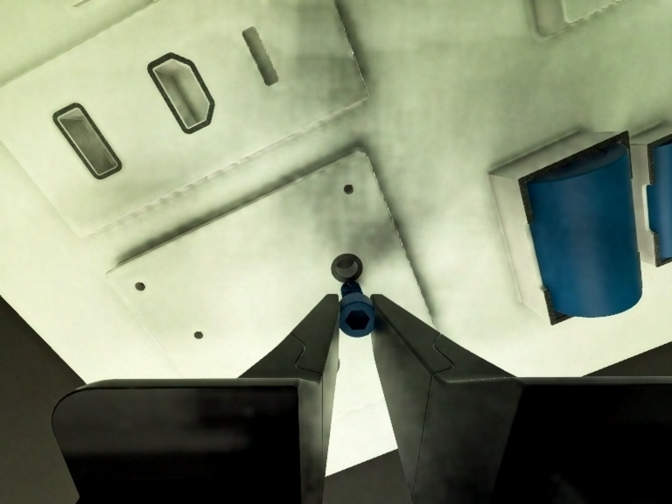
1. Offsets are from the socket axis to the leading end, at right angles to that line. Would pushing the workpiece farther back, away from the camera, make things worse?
Yes
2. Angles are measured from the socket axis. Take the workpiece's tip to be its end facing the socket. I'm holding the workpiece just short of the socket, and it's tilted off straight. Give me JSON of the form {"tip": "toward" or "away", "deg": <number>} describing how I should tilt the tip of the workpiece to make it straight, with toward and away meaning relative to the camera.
{"tip": "toward", "deg": 8.2}
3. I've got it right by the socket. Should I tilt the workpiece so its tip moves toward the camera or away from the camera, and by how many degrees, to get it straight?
Tip toward the camera, 8.2°
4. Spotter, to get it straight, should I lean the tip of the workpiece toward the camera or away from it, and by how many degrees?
Toward the camera, 8.2°
